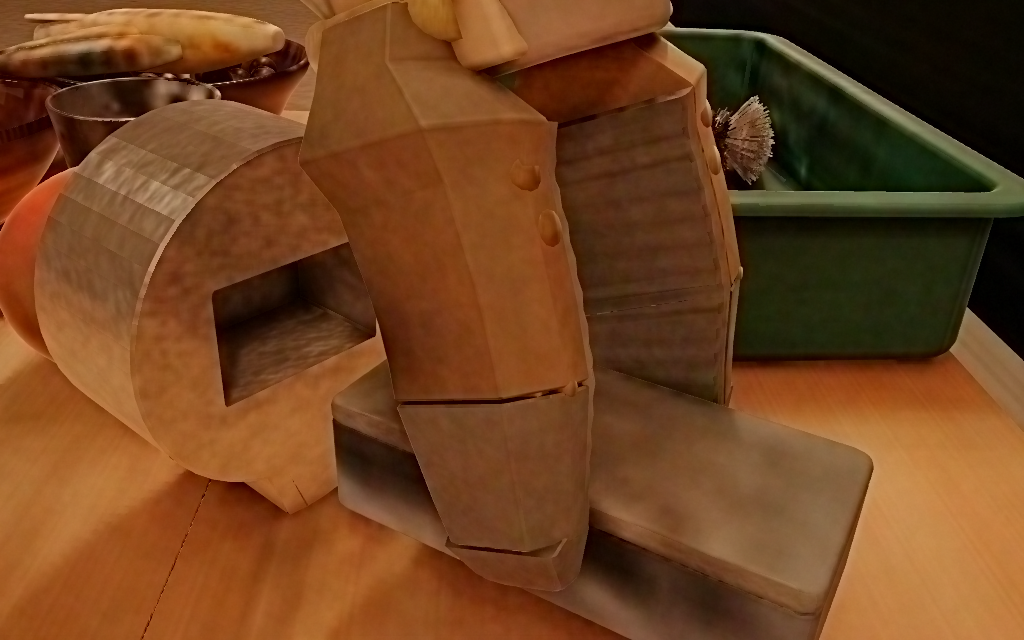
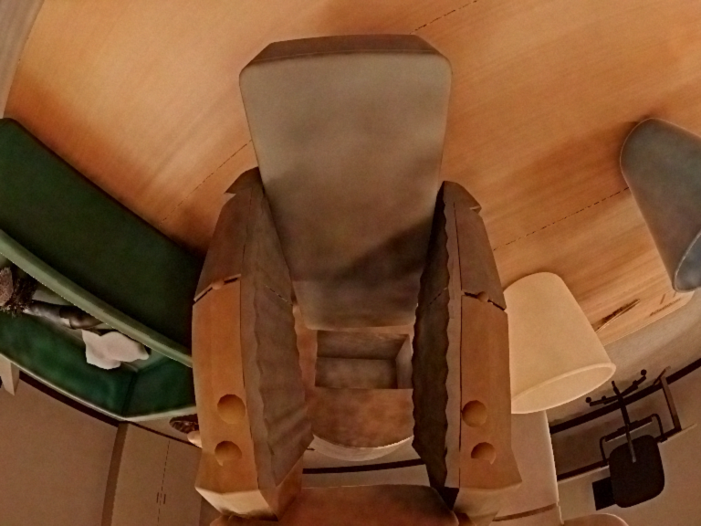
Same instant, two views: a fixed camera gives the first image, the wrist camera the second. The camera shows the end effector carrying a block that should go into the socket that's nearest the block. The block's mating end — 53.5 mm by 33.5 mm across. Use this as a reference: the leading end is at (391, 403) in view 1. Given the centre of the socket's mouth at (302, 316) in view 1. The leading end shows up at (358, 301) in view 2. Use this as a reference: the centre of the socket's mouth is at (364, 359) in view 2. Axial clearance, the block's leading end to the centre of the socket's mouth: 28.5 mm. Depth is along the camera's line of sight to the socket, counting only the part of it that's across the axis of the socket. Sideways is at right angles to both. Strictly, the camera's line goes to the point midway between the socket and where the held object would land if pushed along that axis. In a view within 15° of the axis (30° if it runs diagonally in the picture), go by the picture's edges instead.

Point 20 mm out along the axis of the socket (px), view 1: (350, 341)
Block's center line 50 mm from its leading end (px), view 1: (547, 464)
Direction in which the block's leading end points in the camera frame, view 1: [-0.86, -0.27, 0.43]
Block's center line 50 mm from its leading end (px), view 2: (355, 230)
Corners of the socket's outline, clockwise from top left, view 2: (316, 330), (409, 334), (415, 388), (313, 386)
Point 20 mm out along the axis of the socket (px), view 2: (370, 343)
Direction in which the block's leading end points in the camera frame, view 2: [0.05, 0.66, 0.75]
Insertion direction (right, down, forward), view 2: [-0.10, 0.66, 0.74]
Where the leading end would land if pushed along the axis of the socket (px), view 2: (352, 328)
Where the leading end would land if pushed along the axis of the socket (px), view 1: (324, 367)

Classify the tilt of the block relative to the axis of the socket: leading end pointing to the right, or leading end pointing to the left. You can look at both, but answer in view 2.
Right

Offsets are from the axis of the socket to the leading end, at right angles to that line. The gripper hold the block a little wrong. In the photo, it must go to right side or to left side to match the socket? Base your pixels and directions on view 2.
Right side

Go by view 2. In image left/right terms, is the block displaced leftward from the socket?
Yes

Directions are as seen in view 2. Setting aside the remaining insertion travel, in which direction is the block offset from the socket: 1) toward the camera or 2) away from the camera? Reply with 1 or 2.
2

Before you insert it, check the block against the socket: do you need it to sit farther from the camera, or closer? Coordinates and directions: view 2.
Closer

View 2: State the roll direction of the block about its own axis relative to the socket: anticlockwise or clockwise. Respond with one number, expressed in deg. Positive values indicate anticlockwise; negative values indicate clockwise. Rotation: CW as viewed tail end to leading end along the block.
+1

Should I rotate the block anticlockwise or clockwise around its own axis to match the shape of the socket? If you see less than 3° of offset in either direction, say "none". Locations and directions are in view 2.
none

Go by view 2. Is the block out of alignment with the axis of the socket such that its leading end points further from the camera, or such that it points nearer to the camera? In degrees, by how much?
Further, 3°

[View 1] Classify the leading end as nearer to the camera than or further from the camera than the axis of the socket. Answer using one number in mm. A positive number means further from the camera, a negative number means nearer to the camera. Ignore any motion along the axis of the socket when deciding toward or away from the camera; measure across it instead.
+18.4

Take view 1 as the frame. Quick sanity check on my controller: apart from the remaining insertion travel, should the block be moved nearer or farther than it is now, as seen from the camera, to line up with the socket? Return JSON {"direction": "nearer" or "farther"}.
{"direction": "nearer"}

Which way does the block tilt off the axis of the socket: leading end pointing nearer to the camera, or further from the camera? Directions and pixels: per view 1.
Nearer

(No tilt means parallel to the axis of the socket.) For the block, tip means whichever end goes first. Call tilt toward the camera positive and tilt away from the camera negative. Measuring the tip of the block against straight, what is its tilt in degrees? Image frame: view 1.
+6°
